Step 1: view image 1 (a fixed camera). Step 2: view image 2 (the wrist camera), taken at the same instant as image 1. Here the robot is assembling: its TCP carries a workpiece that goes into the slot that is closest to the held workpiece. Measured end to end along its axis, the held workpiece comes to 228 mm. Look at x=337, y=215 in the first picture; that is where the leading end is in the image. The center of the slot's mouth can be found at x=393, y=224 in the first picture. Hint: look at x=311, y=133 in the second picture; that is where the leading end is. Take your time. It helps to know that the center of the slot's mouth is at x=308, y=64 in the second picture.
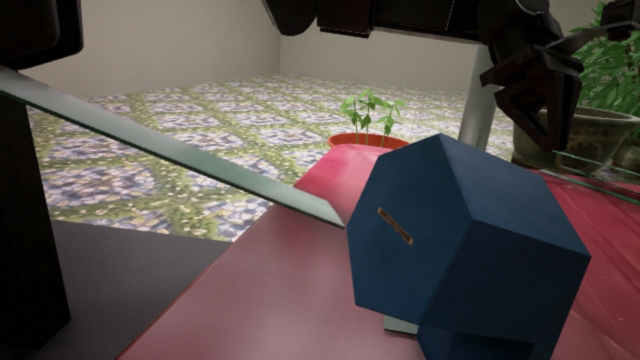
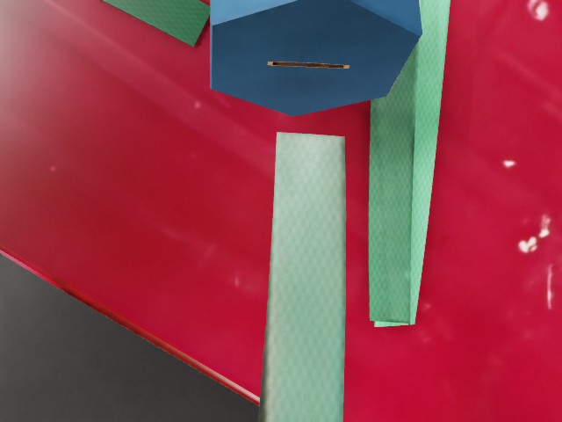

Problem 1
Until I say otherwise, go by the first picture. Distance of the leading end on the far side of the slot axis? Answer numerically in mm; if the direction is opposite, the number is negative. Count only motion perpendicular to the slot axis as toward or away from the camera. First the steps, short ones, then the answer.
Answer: The first picture: leading end at x=337, y=215, slot at x=393, y=224
The second picture: leading end at x=311, y=133, slot at x=308, y=64
Let g be the gap along the axis, d the offset away from the first picture's camera, and s the offset downward in the first picture
s ≈ 1.7 mm
In the first picture it looks 14.2 mm out along the axis: 0.82 g + 0.58 d - 0.01 s = 14.2
In the second picture it looks -0.1 mm across the axis (right is positive): -0.99 d + 0.15 s = -0.1
Solving: g = 17.1 mm, d = 0.4 mm
=> 0.4
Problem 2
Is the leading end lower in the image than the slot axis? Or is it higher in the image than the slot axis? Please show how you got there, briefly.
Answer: Leading end at x=337, y=215, slot at x=393, y=224
Gap along the axis ≈ 17.1 mm
Pushed straight in, it lands at x=391, y=229
Its miss has a component of 6.2 px down in the image
Scale that way ≈ 3.67 px/mm
Offset = 6.2 / 3.67 = 1.7 mm
=> Lower
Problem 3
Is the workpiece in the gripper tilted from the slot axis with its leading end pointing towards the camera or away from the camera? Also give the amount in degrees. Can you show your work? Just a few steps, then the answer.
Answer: If it were straight, the workpiece would be seen about 64° from end-on
It's seen about 68° from end-on
Its back end leans 68 - 64 = 4° away from the camera, so its leading end points towards the camera
=> 4° towards
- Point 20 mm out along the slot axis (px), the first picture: x=329, y=206
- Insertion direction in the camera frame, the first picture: [0.89, 0.27, 0.38]
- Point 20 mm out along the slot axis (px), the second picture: x=311, y=141
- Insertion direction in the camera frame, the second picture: [-0.02, -0.95, 0.32]
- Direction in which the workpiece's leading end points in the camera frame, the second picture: [0.08, -0.91, 0.41]
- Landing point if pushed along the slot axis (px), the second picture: x=308, y=68
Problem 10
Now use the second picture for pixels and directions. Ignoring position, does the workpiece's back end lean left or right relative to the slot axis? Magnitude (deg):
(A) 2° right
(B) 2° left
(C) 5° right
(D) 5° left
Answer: D
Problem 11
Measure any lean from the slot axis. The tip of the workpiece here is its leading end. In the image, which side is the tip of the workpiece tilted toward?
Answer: Right
